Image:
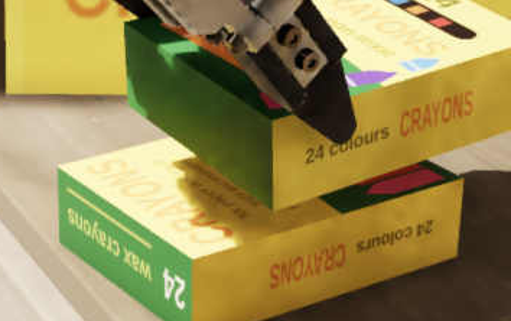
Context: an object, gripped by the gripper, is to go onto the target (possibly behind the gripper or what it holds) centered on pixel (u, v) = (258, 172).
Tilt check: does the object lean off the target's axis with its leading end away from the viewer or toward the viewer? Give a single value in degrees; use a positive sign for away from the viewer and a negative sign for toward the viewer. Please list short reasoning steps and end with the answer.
Leading end at (330, 113)
20 mm back along its center line: (336, 50)
If it were straight, that would be at (334, 48)
The difference has a component of 2.2 px toward the viewer
At about 1.23 px/mm, that's 2.2 / 1.23 = 1.8 mm
Its rear end leans asin(1.8 / 20) = 5° that way, so its leading end points away from the viewer
Final answer: +5
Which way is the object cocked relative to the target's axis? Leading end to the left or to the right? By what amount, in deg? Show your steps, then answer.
Leading end at (330, 113)
20 mm back along its center line: (336, 50)
If it were straight, that would be at (334, 48)
The difference has a component of 1.8 px to the right
At about 3.59 px/mm, that's 1.8 / 3.59 = 0.5 mm
Its rear end leans asin(0.5 / 20) = 1° that way, so its leading end points to the left
Final answer: Left, 1 deg
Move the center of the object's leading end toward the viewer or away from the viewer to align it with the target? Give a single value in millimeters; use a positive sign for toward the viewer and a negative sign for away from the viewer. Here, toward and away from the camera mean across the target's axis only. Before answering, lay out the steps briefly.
Leading end at (330, 113), target at (258, 172)
Gap along the axis ≈ 17.0 mm
Pushed straight on, it lands at (327, 167)
Its miss has a component of 8.8 px away from the viewer
Scale that way ≈ 1.43 px/mm
Offset = 8.8 / 1.43 = 6.2 mm
Final answer: +6.2
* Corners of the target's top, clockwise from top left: (55, 165), (312, 100), (465, 178), (191, 260)
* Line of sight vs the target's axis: 65 deg
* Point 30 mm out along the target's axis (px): (262, 75)
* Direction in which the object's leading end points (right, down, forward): [0.00, 0.89, 0.46]
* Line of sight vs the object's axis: 62 deg
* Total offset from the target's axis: 20.6 mm
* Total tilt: 5 deg
